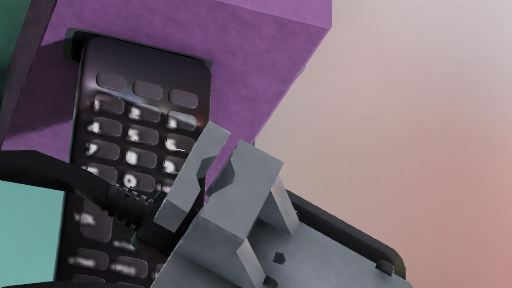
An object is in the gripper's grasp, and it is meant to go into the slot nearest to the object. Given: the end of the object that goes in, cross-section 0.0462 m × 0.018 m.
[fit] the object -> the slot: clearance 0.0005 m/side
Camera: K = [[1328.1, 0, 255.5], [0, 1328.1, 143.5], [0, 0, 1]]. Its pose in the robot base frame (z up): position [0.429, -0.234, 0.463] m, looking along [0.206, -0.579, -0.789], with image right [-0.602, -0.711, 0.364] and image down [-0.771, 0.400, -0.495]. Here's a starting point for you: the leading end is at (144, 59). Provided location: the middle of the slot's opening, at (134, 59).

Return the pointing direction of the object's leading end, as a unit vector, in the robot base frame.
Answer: [0.74, -0.67, 0.01]
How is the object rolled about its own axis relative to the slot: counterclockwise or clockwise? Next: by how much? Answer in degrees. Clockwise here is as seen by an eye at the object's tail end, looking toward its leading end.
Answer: Clockwise, 1 degree
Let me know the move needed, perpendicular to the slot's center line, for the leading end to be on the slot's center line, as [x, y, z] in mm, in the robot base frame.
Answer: [2.1, 2.3, -1.9]
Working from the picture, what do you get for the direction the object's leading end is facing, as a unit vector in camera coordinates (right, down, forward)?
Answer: [0.03, -0.84, 0.54]
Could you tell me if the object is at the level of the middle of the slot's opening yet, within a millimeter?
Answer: Yes
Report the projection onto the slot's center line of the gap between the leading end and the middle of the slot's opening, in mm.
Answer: 0 mm
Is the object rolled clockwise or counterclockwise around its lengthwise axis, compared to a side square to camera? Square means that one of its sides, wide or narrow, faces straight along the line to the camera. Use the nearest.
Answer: Clockwise
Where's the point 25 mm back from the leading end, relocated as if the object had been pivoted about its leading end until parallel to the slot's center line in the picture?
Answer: (139, 118)
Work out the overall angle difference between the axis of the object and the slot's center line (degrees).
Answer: 0 degrees
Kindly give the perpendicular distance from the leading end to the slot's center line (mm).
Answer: 4 mm
